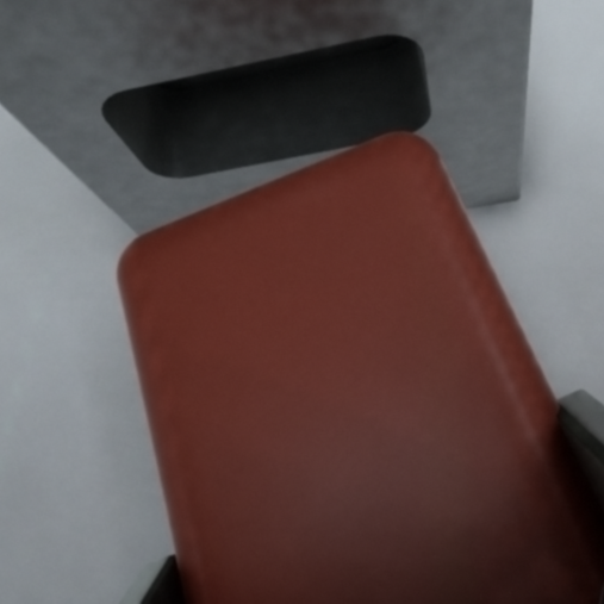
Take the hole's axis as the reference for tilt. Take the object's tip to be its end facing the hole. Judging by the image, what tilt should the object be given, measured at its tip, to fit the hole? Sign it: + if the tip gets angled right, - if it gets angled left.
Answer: 13°
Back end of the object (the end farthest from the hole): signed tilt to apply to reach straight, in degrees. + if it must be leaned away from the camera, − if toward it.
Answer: -3°
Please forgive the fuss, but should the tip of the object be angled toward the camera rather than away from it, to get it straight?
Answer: No
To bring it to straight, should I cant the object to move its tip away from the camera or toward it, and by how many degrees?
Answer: Tip away from the camera, 3°
